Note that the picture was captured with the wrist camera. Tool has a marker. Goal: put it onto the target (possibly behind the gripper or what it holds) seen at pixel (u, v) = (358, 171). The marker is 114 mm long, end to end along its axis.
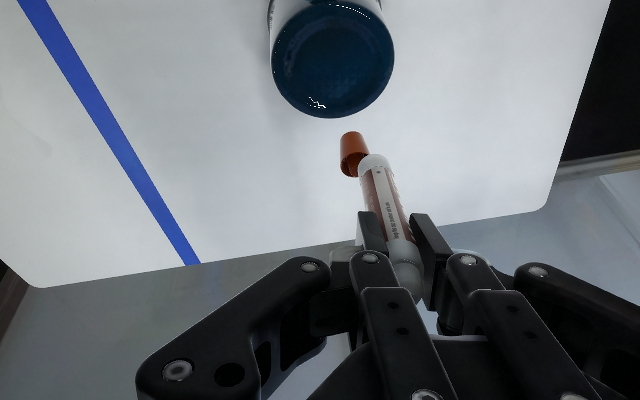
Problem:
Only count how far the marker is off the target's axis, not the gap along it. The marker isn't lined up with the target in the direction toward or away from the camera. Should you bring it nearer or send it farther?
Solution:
Farther
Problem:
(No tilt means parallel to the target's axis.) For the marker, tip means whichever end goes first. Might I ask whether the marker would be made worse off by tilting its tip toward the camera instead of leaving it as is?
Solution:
No
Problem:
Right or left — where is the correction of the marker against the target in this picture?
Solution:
Left
